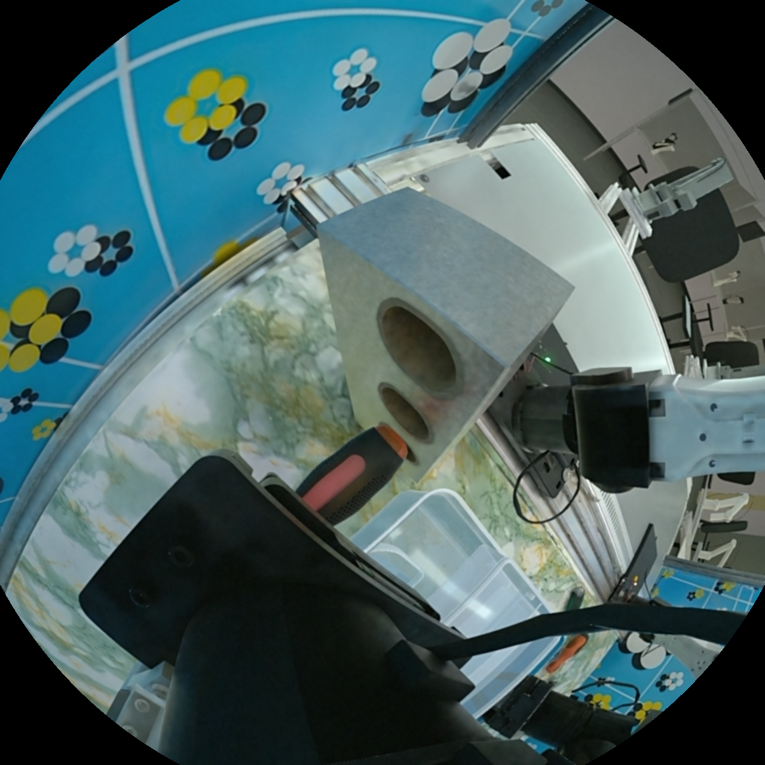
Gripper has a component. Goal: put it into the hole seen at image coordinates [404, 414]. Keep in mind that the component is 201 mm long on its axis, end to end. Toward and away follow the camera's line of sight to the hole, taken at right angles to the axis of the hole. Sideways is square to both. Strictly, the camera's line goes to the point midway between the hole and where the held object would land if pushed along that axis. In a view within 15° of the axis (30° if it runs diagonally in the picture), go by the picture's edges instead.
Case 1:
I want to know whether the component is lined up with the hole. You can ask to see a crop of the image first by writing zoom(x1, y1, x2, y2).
zoom(290, 360, 510, 580)
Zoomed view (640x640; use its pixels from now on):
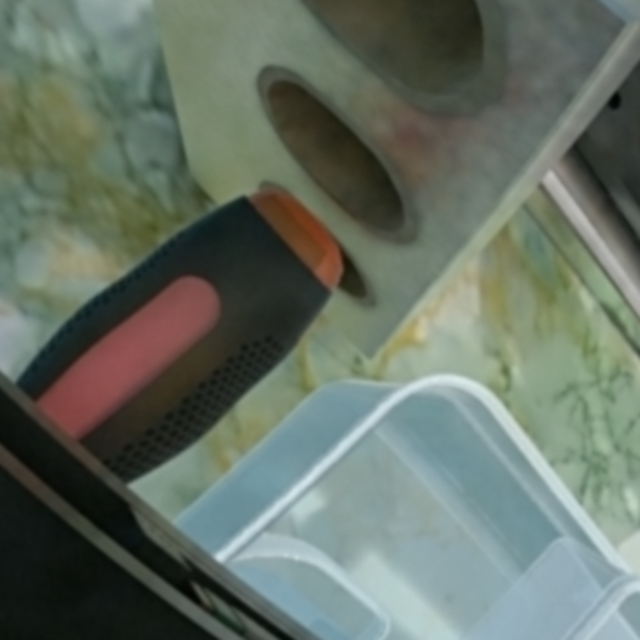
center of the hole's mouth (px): x=334, y=158
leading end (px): x=317, y=218
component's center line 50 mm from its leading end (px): x=99, y=407
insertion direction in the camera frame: [0.73, -0.60, 0.31]
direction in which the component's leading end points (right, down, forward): [0.75, -0.66, 0.11]
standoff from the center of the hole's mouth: 3.5 mm
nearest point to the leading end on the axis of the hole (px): x=317, y=173
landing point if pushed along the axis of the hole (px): x=332, y=205

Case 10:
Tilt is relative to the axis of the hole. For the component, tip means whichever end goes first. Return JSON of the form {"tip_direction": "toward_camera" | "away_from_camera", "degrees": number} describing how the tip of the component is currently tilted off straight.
{"tip_direction": "toward_camera", "degrees": 12}

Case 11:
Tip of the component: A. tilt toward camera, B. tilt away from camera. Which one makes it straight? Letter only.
B

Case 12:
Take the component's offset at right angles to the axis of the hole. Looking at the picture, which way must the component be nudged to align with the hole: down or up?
Up

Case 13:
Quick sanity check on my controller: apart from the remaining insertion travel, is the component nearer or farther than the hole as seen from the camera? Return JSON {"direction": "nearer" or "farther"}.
{"direction": "farther"}
